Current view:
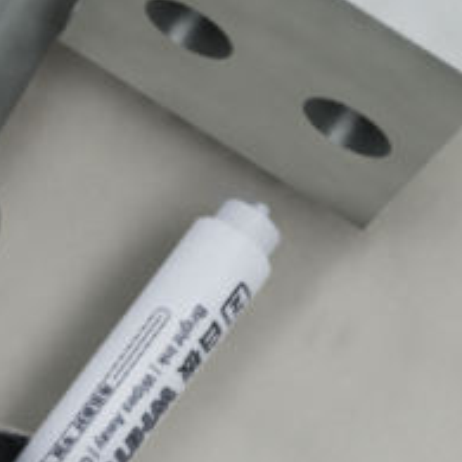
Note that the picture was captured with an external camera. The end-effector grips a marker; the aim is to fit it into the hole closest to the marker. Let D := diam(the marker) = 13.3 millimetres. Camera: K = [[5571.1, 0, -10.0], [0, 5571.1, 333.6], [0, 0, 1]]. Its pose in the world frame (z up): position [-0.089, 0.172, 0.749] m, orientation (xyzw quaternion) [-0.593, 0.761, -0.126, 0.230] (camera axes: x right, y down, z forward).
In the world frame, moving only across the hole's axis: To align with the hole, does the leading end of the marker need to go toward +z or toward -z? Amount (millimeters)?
-z, 7.6 mm
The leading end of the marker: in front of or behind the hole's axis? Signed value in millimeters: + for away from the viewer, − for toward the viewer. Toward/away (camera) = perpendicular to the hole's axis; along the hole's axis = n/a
-6.3
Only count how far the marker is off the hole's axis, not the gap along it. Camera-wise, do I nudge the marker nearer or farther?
farther
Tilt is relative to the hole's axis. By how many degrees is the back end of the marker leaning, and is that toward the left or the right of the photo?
6°, toward the left.
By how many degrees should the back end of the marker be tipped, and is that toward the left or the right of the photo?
6°, toward the right.
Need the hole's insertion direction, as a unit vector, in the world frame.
[0.75, -0.66, 0.00]
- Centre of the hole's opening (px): [347, 127]
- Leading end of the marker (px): [265, 205]
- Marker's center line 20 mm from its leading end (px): [188, 307]
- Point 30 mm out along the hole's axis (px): [251, 289]
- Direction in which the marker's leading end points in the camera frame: [0.58, -0.76, 0.31]
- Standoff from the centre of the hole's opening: 19.8 mm
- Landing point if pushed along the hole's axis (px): [328, 98]
